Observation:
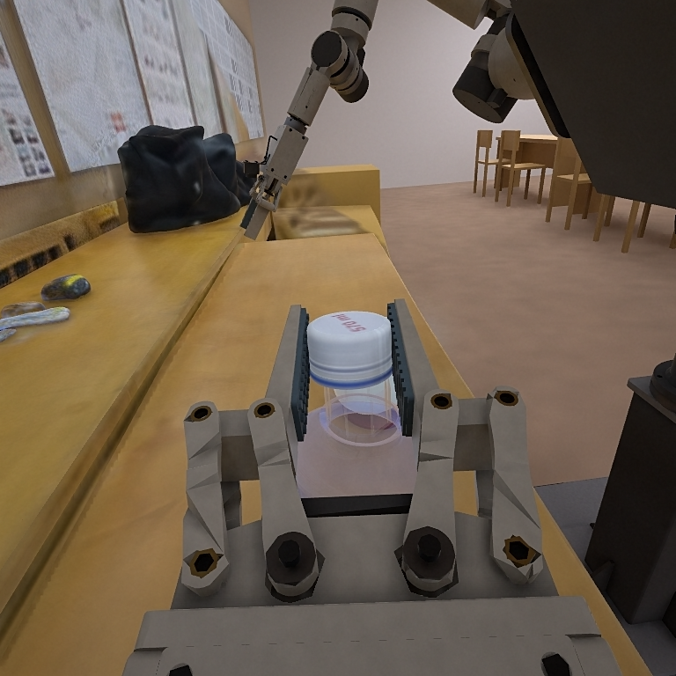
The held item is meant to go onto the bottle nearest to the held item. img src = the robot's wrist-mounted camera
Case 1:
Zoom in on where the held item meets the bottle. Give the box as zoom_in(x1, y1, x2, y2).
zoom_in(280, 290, 430, 440)
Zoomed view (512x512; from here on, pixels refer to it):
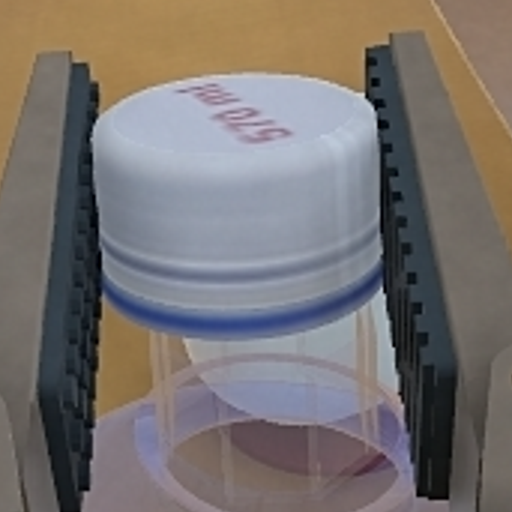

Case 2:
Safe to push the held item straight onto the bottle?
Not yet. Tilt the held item's back end 7 degrees toward the camera, pivoting on its leading end. Move the held item 1.7 mm right and 2.9 mm toward the camera. Then slide it straight on.
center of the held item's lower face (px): [243, 276]
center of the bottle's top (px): [259, 314]
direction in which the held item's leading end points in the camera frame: [0.07, 0.94, 0.35]
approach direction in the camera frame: [0.07, 0.89, 0.45]
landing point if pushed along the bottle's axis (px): [244, 302]
